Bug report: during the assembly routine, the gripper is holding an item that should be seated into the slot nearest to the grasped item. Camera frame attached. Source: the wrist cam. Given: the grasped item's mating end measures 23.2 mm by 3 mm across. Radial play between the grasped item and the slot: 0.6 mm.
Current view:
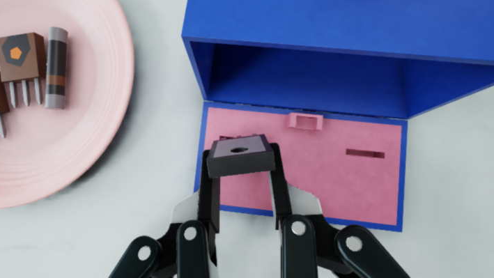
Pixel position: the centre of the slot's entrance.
(237, 140)
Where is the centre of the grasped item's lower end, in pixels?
(239, 136)
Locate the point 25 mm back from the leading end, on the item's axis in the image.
(239, 146)
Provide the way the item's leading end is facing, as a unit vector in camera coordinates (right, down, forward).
[0.03, -0.20, 0.98]
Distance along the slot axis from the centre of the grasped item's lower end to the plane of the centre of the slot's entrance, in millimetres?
Unclear when looking along the axis: roughly 0 to 14 mm. A look from the side would help.
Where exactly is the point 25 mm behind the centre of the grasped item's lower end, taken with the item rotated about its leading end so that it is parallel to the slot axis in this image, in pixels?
(239, 134)
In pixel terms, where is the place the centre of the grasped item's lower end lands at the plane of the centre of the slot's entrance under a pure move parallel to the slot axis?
(239, 136)
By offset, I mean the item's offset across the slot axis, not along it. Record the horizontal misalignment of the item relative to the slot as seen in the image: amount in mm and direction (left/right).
1.2 mm right
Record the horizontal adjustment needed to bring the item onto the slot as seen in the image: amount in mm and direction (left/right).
1.2 mm left
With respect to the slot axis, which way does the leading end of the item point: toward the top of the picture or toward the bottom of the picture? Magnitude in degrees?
16° up
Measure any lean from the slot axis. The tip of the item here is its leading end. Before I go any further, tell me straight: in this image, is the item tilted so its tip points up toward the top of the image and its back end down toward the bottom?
Yes
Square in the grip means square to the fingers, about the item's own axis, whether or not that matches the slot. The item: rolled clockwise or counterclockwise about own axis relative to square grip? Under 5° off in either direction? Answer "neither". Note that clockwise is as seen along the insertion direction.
neither
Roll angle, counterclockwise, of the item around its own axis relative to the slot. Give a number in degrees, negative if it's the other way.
14
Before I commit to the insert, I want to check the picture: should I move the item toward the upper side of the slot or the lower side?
Move it toward the lower side in the picture.
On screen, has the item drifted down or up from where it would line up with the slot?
Up
